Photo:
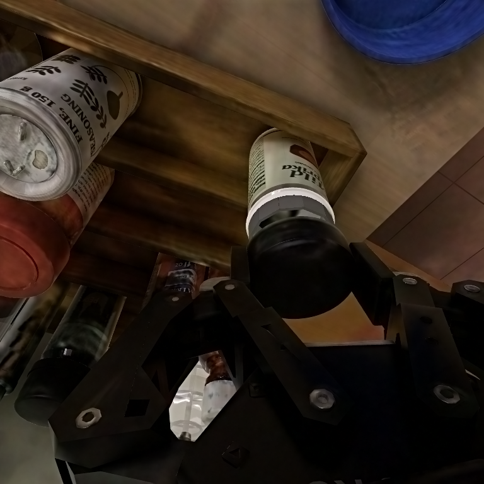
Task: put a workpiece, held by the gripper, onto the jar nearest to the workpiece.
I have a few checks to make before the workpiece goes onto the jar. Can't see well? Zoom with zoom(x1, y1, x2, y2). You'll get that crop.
zoom(190, 140, 380, 330)
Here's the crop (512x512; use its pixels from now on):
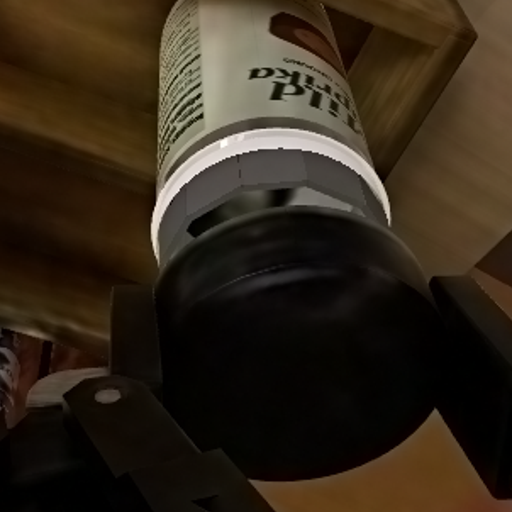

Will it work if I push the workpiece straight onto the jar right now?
No. Swing the workpiece's back end 3° to the left, pivoting on its leading end. Then slide it straight on.
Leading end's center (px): [284, 322]
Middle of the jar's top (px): [276, 279]
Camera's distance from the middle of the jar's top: 18.4 cm
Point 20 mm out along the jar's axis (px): [286, 351]
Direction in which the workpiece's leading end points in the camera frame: [-0.04, -0.61, 0.79]
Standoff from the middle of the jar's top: 13 mm
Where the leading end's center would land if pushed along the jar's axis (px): [278, 279]
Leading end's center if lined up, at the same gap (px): [282, 323]
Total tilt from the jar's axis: 3°
